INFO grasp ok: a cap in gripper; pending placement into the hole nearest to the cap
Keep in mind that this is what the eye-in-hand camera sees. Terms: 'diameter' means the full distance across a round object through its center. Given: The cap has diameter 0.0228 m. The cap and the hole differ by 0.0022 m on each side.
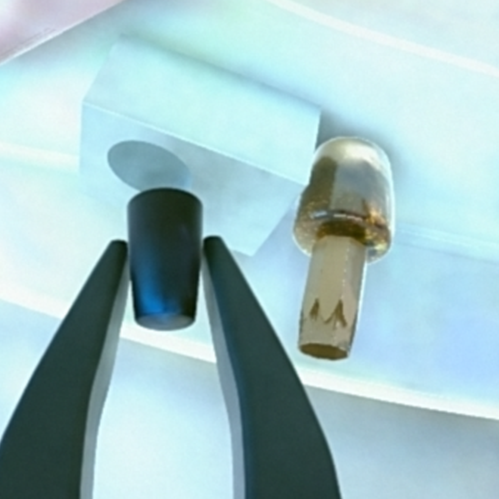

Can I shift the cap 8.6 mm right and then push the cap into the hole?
No. That move goes the wrong way. Tilt the cap's back end 17° left and 4° away from the camera, pivoting on its leading end. Move the cap 8.6 mm left. Then slide it straight in.
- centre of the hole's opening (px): (148, 170)
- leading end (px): (165, 207)
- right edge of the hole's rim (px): (190, 186)
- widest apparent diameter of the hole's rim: 89 px
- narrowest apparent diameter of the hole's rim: 49 px
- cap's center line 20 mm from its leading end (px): (165, 269)
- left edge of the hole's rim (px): (107, 154)
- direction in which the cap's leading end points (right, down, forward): [0.01, -0.84, 0.55]
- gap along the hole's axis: 9.9 mm
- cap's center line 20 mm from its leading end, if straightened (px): (143, 266)
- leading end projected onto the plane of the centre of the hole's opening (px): (174, 181)
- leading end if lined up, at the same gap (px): (138, 196)
